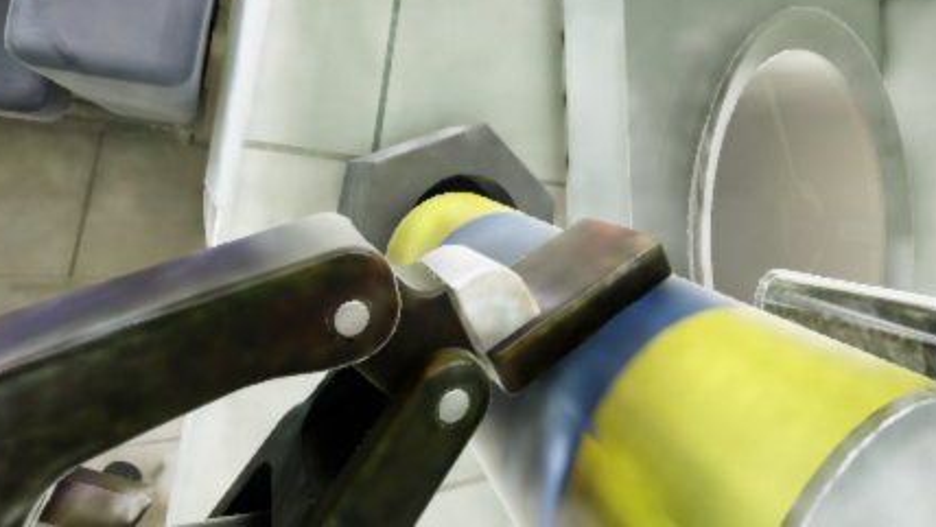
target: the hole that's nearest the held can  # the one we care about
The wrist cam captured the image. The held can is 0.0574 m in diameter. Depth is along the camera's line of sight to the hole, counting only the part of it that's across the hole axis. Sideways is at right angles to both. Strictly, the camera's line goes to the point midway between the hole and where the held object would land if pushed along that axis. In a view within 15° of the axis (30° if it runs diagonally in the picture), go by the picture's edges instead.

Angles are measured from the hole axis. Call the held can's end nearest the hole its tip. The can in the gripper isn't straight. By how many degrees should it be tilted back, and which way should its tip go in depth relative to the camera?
7°, tip toward the camera
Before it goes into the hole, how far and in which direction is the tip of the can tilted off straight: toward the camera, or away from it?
7° away from the camera
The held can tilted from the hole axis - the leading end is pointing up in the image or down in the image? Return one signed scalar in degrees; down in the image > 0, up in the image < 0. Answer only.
-8
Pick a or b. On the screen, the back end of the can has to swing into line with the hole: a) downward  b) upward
b
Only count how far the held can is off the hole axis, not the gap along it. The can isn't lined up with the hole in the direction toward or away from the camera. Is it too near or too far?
Too near
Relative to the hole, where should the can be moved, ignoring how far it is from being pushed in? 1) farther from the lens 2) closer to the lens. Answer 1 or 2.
1
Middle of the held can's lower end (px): [453, 262]
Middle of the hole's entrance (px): [466, 247]
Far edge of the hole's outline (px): [520, 267]
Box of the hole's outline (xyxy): [398, 173, 524, 322]
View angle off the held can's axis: 27°
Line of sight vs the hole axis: 33°
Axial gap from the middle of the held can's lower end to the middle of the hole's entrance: 6.0 mm
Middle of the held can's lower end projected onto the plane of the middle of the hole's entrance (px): [446, 259]
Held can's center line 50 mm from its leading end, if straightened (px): [534, 295]
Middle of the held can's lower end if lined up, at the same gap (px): [474, 249]
